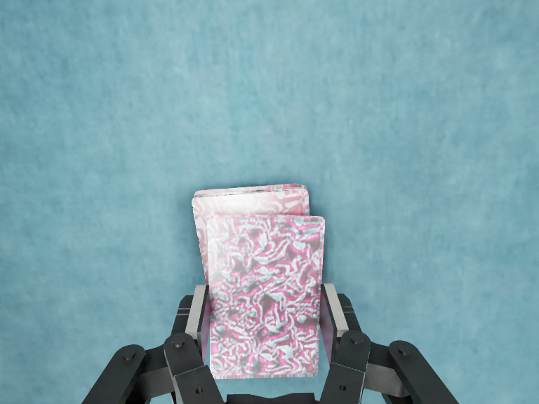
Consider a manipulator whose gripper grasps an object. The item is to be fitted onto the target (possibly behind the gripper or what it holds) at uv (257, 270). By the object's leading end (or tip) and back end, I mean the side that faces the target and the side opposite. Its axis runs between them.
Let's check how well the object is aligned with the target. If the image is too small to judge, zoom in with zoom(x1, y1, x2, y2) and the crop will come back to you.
zoom(190, 114, 480, 404)
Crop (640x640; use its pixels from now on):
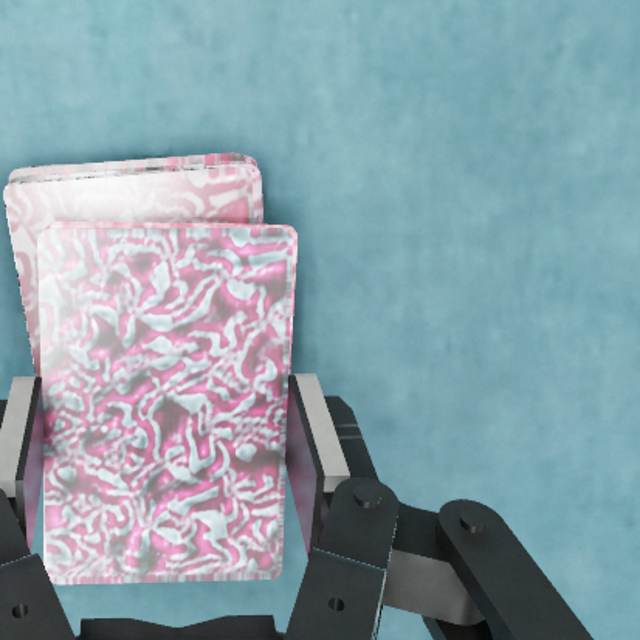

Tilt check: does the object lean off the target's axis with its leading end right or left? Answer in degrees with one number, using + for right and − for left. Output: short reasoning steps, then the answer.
Leading end at (166, 405)
10 mm back along its center line: (167, 424)
If it were straight, that would be at (164, 430)
The difference has a component of 2.7 px right
At about 4.41 px/mm, that's 2.7 / 4.41 = 0.6 mm
Its back end leans asin(0.6 / 10) = 3° that way, so its leading end points left
Answer: -3

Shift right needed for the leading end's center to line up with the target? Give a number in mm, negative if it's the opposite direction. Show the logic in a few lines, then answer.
Leading end at (166, 405), target at (147, 345)
Gap along the axis ≈ 12.1 mm
Pushed straight on, it lands at (168, 377)
Its miss has a component of 22.9 px right
Scale that way ≈ 4.0 px/mm
Offset = 22.9 / 4.0 = 5.7 mm
Answer: -5.7

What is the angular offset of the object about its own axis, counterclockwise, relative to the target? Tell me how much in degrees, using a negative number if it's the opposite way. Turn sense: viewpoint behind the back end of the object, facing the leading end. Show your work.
Across its leading end, its midline runs from (43, 404) to (287, 405)
Matched to the target, that would run from (44, 418) to (287, 392)
So it's rolled about 7° clockwise
Answer: -7

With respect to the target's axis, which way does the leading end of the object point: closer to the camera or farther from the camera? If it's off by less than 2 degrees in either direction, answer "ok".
farther

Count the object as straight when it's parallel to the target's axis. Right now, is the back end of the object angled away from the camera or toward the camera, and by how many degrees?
Toward the camera, 9 degrees

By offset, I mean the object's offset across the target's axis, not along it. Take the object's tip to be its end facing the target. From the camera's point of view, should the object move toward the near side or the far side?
Toward the near side.

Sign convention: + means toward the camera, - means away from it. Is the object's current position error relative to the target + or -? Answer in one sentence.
The error is -.

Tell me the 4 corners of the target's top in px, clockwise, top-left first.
(1, 184), (256, 163), (276, 487), (56, 499)

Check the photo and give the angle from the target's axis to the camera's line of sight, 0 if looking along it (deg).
31 degrees

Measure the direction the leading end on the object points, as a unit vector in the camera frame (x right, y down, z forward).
[-0.04, -0.19, 0.98]

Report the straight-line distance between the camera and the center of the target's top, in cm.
20.9 cm
